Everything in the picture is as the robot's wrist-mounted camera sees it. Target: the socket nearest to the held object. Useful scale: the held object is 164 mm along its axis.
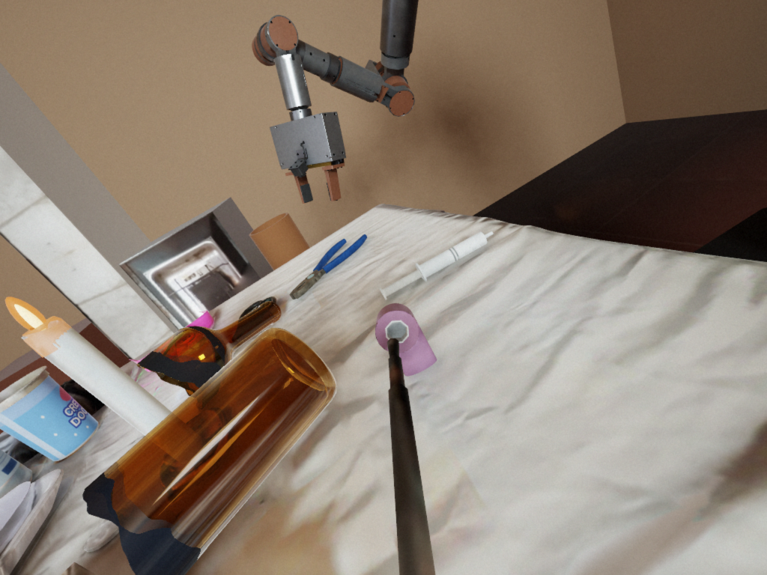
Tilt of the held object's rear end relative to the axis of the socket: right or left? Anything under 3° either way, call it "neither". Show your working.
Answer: Leading end at (392, 342)
50 mm back along its center line: (398, 397)
If it were straight, that would be at (395, 372)
The difference has a component of 3.0 px right
At about 2.4 px/mm, that's 3.0 / 2.4 = 1.2 mm
Its rear end leans asin(1.2 / 50) = 1° that way, so its leading end points left
=> neither

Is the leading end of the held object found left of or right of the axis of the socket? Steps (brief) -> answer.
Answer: Leading end at (392, 342), socket at (397, 331)
Gap along the axis ≈ 25.4 mm
Pushed straight in, it lands at (392, 332)
Its miss has a component of 5.1 px left
Scale that way ≈ 1.61 px/mm
Offset = 5.1 / 1.61 = 3.2 mm
=> left

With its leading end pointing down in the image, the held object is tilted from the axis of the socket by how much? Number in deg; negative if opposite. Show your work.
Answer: Leading end at (392, 342)
50 mm back along its center line: (398, 397)
If it were straight, that would be at (395, 372)
The difference has a component of 25.5 px down in the image
At about 2.33 px/mm, that's 25.5 / 2.33 = 10.9 mm
Its rear end leans asin(10.9 / 50) = 13° that way, so its leading end points up in the image
=> -13

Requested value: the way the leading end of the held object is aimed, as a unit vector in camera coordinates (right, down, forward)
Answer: [-0.02, -0.31, 0.95]
